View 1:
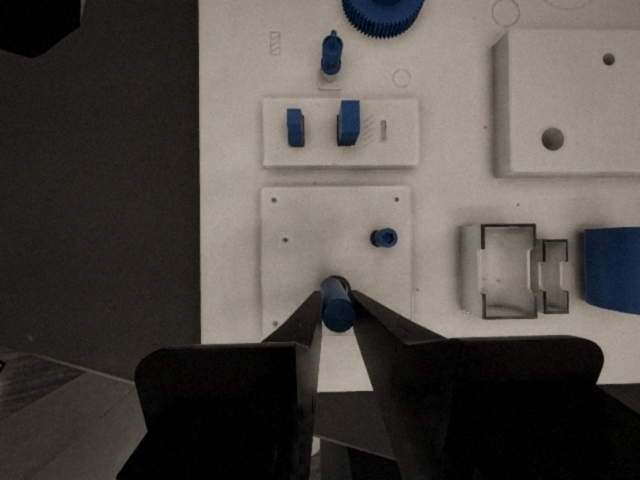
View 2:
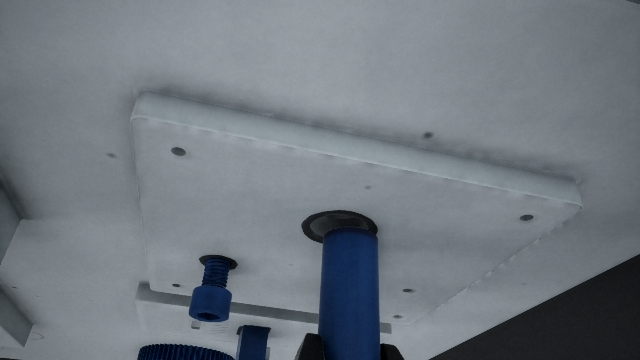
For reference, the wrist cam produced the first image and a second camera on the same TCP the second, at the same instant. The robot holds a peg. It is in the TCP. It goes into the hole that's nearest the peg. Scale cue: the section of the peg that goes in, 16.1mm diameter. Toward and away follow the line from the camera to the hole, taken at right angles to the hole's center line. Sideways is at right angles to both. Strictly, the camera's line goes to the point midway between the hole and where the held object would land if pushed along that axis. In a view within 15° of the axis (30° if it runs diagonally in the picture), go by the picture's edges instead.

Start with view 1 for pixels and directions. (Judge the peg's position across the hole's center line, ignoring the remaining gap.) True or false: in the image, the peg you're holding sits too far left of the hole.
True

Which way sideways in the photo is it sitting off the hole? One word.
left

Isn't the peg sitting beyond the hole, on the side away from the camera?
No

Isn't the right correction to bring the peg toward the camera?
No
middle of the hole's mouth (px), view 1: (336, 290)
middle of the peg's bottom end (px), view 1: (330, 288)
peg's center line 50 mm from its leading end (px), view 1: (339, 315)
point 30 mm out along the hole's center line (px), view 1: (342, 304)
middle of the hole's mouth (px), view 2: (339, 229)
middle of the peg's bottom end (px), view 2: (350, 238)
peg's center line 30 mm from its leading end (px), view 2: (348, 343)
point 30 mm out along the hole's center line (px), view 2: (335, 334)
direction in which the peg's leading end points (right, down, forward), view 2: [0.05, -0.83, 0.56]
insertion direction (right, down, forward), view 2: [0.06, -0.83, 0.55]
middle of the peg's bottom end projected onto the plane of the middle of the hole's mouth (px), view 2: (350, 234)
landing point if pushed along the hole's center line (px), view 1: (330, 287)

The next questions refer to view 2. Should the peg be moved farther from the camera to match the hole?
No
